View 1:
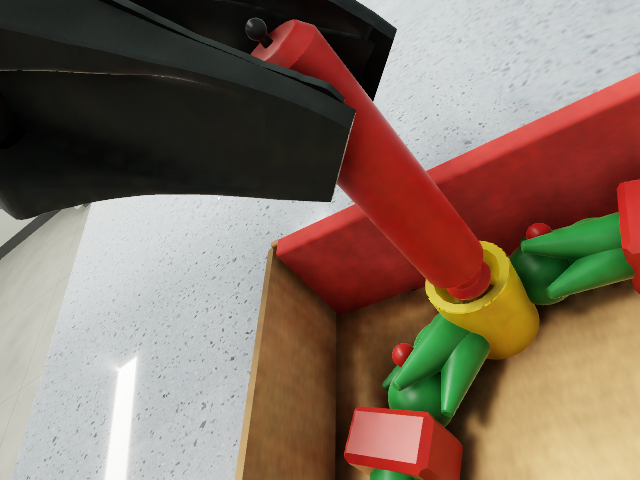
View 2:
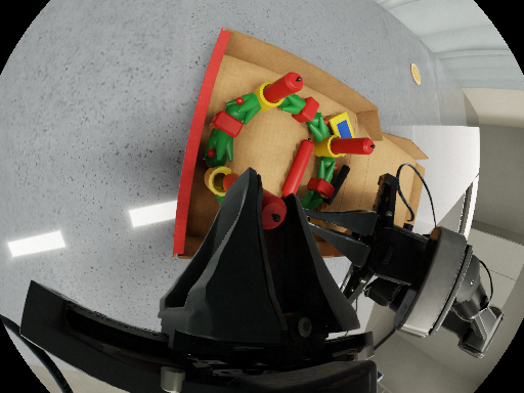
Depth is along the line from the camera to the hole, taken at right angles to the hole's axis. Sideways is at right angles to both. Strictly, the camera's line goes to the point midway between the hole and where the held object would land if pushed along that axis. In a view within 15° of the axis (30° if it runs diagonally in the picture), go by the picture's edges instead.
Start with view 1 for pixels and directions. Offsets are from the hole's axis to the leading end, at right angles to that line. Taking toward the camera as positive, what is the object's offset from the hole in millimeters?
5 mm
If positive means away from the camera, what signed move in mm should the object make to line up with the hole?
+5 mm
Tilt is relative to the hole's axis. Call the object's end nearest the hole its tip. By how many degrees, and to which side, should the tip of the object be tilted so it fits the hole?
4° to the left
